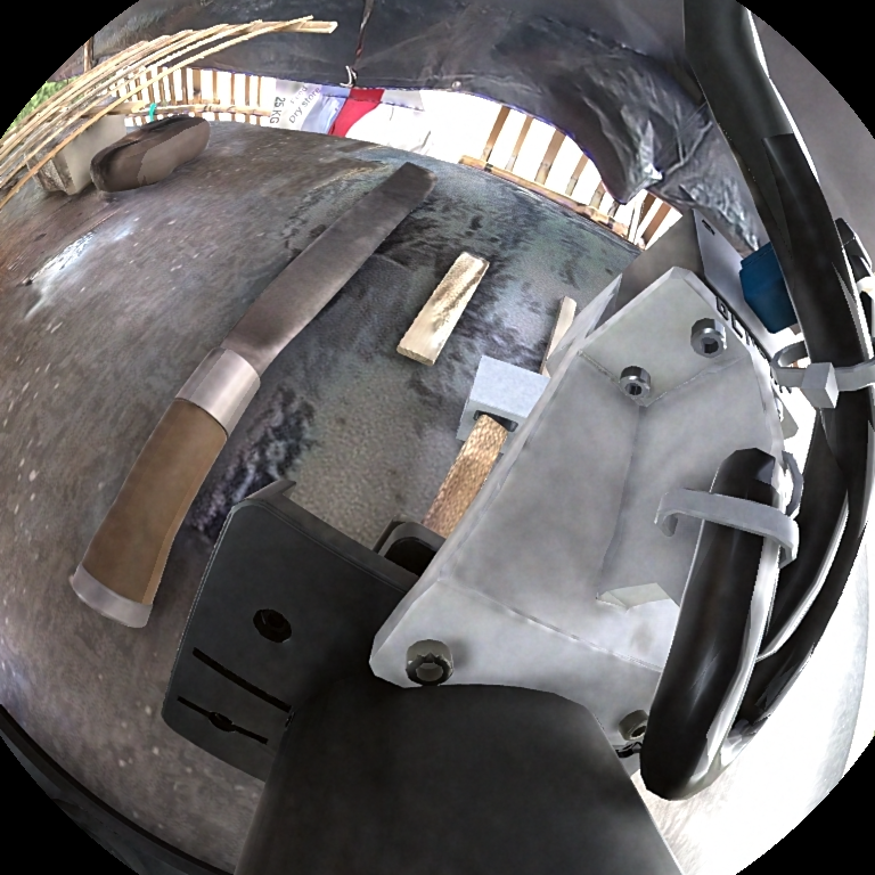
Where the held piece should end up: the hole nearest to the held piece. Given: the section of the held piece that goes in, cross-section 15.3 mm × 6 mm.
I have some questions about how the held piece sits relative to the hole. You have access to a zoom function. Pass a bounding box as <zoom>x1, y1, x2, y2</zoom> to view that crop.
<zoom>400, 390, 560, 550</zoom>
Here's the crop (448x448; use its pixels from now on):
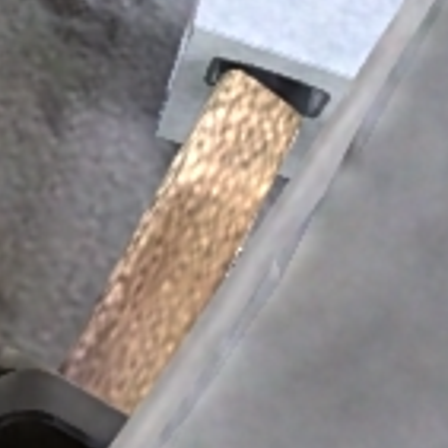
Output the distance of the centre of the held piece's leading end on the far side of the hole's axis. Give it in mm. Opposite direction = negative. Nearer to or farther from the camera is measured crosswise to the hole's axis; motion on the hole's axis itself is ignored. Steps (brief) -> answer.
Leading end at [263, 96], hole at [267, 87]
Gap along the axis ≈ 2.0 mm
Pushed straight in, it lands at [265, 86]
Its miss has a component of 0.6 px to the near side
Scale that way ≈ 3.27 px/mm
Offset = 0.6 / 3.27 = 0.2 mm
=> -0.2
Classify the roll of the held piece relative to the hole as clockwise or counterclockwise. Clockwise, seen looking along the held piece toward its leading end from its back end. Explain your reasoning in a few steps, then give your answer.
Across its leading end, its midline runs from [227, 70] to [297, 121]
Matched to the hole, that would run from [222, 74] to [303, 117]
So it's rolled about 19° clockwise
=> clockwise
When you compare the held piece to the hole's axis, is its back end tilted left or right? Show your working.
Leading end at [263, 96]
50 mm back along its center line: [122, 364]
If it were straight, that would be at [189, 381]
The difference has a component of 70.9 px left
At about 6.77 px/mm, that's 70.9 / 6.77 = 10.5 mm
Its back end leans asin(10.5 / 50) = 12° that way, so its leading end points right
=> left
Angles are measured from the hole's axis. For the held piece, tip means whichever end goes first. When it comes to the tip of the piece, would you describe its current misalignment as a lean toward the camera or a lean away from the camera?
Toward
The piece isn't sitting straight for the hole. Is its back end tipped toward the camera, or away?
Away
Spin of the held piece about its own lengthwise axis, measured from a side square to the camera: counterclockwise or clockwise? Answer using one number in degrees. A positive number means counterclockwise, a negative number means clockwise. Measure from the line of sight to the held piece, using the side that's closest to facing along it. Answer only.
-20
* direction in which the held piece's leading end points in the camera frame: [0.47, -0.82, 0.32]
